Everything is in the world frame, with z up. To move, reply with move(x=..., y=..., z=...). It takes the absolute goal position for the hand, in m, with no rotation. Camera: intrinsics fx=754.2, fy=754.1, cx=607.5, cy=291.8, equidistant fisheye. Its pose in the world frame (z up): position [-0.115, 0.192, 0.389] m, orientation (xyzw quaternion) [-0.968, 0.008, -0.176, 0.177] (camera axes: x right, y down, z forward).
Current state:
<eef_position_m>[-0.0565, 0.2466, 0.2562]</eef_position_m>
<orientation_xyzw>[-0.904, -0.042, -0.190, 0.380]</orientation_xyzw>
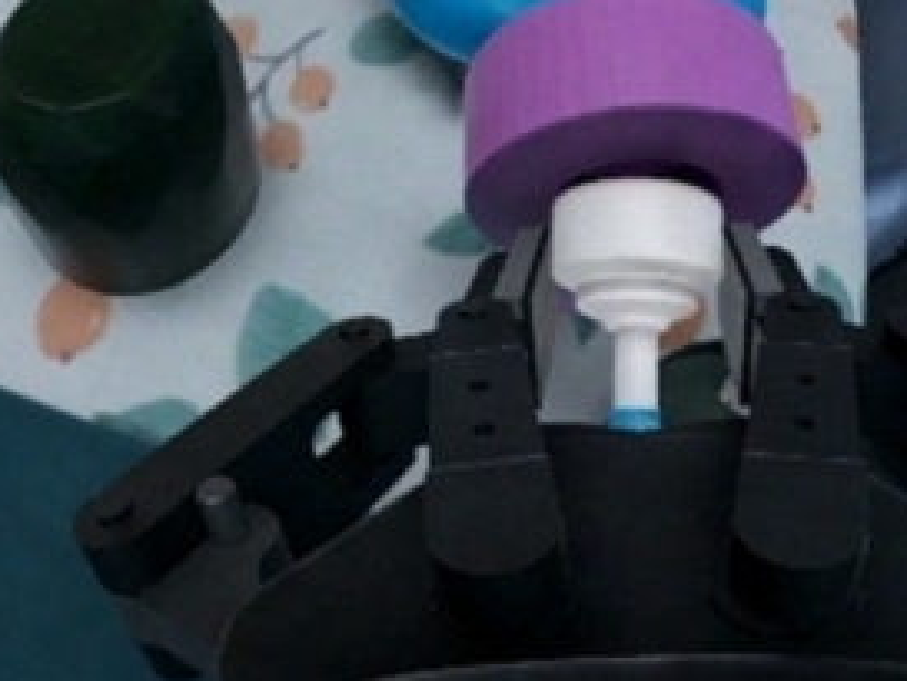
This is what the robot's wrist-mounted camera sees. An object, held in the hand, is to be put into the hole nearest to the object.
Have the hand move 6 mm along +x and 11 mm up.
move(x=-0.0505, y=0.2466, z=0.2672)
